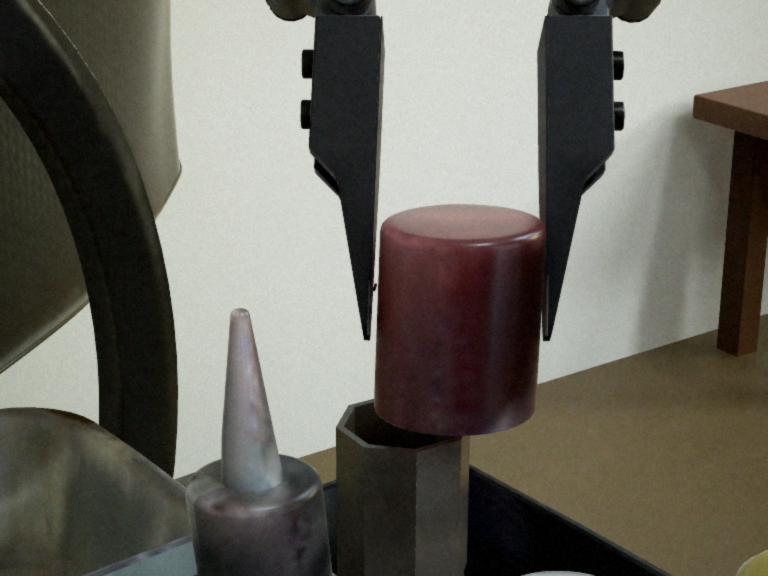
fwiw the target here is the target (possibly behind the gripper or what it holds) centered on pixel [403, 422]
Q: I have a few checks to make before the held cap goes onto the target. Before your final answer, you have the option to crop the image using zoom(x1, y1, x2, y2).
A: zoom(220, 126, 670, 576)
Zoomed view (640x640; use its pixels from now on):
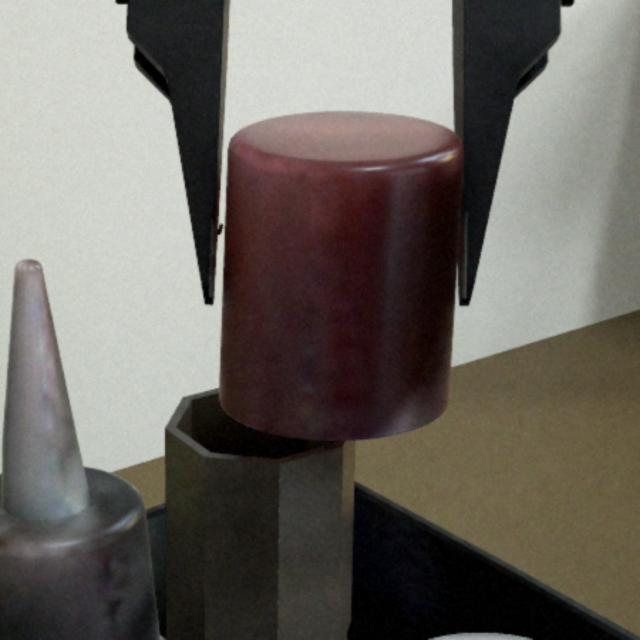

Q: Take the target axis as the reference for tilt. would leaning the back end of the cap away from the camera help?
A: no

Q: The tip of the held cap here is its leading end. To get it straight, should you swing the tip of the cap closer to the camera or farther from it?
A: farther

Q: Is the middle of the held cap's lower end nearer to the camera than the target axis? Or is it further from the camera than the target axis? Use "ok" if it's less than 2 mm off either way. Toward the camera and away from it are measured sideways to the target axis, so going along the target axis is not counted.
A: Nearer

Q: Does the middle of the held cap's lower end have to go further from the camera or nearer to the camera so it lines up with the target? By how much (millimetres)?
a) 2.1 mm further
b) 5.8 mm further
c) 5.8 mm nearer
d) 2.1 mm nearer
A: b
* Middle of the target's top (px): (261, 421)
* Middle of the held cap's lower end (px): (334, 400)
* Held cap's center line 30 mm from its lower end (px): (337, 184)
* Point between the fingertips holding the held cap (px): (340, 301)
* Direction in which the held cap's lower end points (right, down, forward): [-0.01, 0.96, 0.27]
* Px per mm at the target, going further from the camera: 3.1
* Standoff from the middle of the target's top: 6.0 mm
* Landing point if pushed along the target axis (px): (333, 441)
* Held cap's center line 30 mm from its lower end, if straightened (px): (338, 190)
